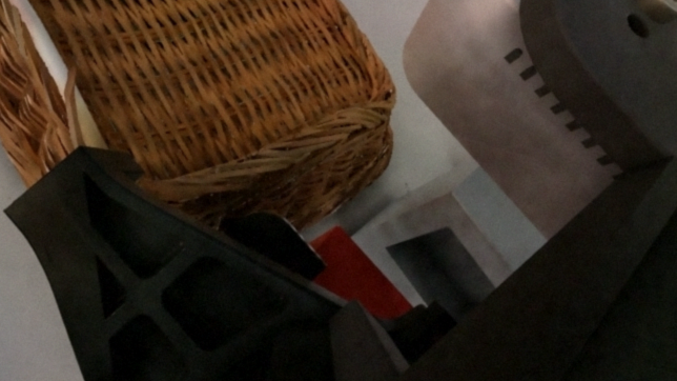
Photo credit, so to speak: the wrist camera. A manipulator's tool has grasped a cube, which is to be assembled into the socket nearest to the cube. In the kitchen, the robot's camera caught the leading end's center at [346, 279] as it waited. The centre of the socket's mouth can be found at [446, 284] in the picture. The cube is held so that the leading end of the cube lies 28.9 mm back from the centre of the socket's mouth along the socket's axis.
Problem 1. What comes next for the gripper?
Swing the cube's tail end 12° left and 10° away from the camera, pivoting on its leading end. Move the cube 32.7 mm right and 14.0 mm towards the camera. Then slide it straight in.
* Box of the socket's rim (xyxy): [384, 226, 531, 334]
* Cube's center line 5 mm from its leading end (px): [340, 287]
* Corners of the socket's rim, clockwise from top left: [384, 247], [448, 226], [531, 334], [445, 330]
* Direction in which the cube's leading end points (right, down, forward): [0.54, -0.47, 0.70]
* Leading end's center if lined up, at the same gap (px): [408, 329]
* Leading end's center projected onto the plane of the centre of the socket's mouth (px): [384, 244]
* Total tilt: 15°
